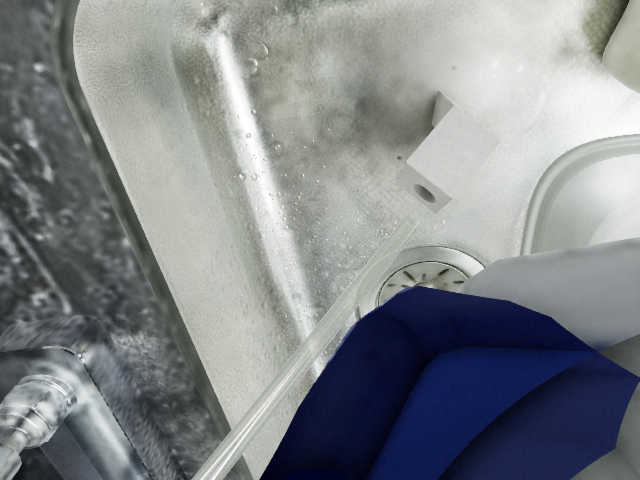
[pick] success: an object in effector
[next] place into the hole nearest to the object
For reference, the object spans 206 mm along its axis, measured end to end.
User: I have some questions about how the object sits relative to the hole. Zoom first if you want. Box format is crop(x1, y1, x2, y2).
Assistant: crop(370, 160, 470, 260)
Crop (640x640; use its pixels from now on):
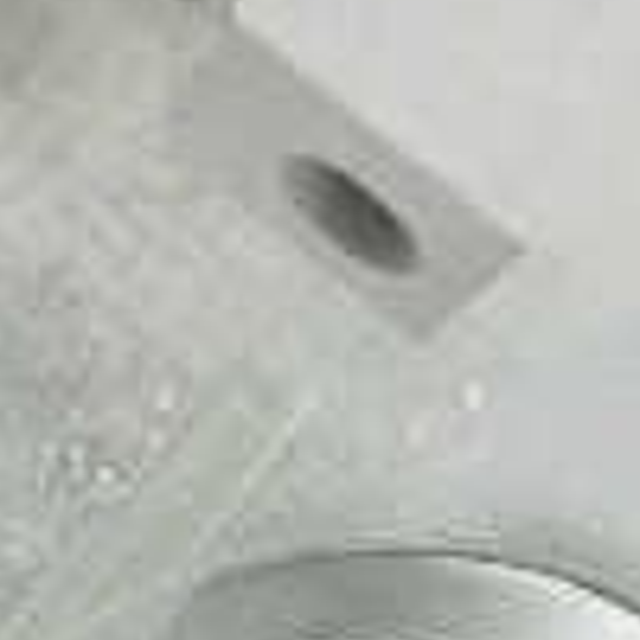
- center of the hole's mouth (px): [347, 215]
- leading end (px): [274, 392]
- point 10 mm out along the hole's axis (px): [277, 299]
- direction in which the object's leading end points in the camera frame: [0.62, -0.69, 0.39]
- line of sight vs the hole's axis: 70°
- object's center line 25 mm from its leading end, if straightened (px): [93, 608]
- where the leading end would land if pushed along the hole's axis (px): [393, 250]
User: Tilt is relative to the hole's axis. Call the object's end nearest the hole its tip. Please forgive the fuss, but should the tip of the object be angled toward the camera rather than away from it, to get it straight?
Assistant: Yes
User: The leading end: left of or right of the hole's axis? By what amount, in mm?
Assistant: right, 5 mm
